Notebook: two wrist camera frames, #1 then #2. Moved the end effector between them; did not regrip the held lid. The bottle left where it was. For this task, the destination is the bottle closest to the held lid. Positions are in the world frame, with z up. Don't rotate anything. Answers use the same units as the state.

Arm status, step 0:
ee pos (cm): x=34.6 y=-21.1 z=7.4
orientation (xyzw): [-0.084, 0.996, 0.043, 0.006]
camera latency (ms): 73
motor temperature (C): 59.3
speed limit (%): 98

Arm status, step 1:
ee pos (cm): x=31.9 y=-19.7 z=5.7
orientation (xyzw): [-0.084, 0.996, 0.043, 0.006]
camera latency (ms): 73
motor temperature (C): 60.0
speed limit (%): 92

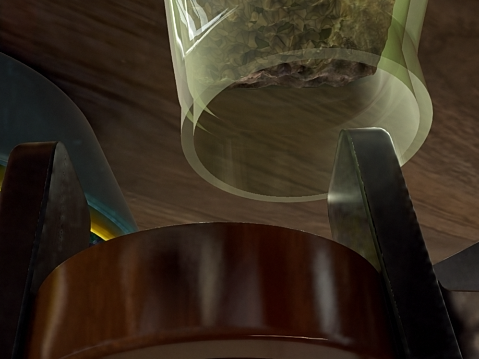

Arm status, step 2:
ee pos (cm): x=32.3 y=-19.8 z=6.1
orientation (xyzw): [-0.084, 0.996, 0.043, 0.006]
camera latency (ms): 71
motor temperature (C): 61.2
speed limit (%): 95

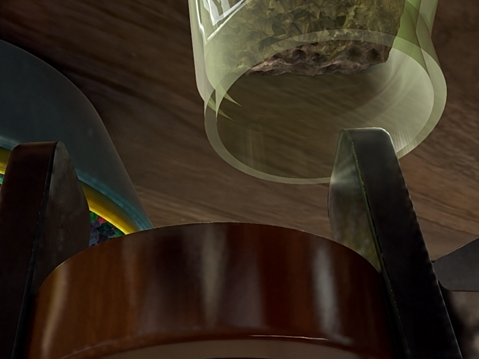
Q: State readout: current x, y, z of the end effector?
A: x=32.3 y=-19.8 z=6.1
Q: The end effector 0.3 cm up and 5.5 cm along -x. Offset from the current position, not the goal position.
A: x=-5.5 y=0.0 z=0.3
